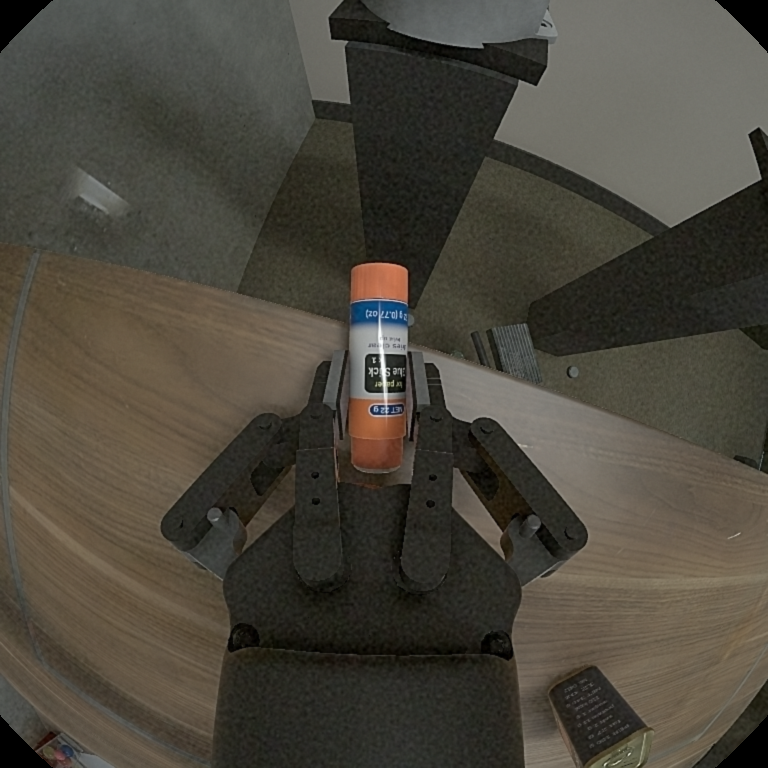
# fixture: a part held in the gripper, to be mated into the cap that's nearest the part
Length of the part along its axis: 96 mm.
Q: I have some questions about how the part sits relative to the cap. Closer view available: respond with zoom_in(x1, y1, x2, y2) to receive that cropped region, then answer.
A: zoom_in(260, 320, 510, 570)
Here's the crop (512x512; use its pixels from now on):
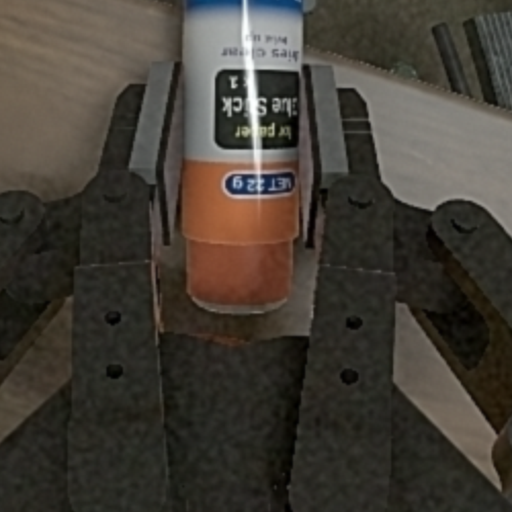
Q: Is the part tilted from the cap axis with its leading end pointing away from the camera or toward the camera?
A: away
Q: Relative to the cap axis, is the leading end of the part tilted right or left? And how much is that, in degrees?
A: right, 11°
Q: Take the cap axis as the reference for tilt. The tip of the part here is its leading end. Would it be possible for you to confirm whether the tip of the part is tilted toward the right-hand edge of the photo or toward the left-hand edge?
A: It is tilted toward the right-hand edge.
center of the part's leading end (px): [239, 300]
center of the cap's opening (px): [229, 352]
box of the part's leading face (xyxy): [191, 288, 286, 315]
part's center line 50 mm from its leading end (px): [241, 90]
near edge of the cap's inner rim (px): [225, 368]
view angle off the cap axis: 73°
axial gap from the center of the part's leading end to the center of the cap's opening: 13.4 mm
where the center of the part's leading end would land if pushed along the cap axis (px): [227, 352]
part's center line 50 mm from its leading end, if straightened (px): [284, 96]
